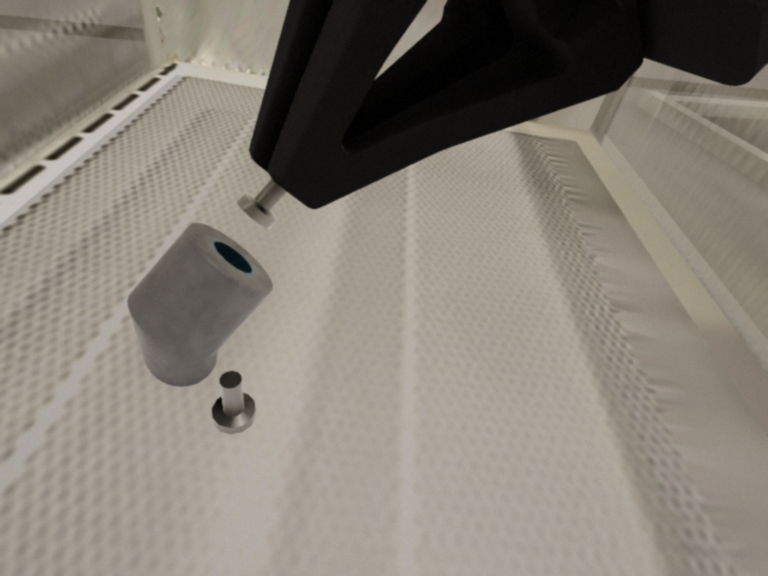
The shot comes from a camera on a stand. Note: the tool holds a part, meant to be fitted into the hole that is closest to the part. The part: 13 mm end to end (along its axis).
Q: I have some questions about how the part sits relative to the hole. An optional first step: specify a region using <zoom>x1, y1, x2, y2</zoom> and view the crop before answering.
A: <zoom>160, 150, 300, 290</zoom>
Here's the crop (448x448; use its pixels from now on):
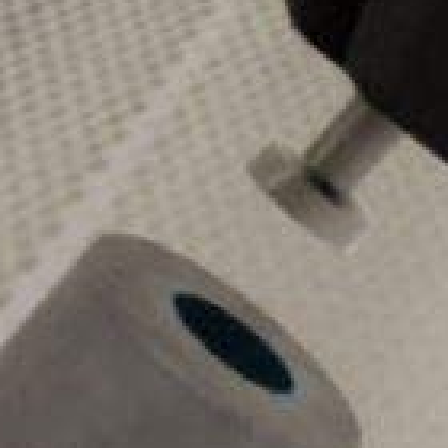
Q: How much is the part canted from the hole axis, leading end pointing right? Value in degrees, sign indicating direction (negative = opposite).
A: +1
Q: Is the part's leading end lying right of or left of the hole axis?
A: Left
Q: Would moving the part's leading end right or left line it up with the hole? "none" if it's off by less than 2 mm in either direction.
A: Right
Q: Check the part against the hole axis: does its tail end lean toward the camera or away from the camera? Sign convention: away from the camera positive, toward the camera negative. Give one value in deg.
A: 0
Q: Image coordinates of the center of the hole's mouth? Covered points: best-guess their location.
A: (235, 343)
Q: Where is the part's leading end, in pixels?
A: (300, 207)
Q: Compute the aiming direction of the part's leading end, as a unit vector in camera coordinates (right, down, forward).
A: [-0.68, 0.72, 0.14]
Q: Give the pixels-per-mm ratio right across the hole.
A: 14.8
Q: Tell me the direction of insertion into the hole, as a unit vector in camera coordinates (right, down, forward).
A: [-0.69, 0.71, 0.13]
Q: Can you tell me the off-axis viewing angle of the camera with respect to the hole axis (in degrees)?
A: 73°
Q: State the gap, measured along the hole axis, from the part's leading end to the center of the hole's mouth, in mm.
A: 10.4 mm
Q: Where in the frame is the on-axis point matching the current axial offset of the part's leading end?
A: (331, 235)
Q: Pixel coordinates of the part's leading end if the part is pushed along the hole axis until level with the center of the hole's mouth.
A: (203, 316)
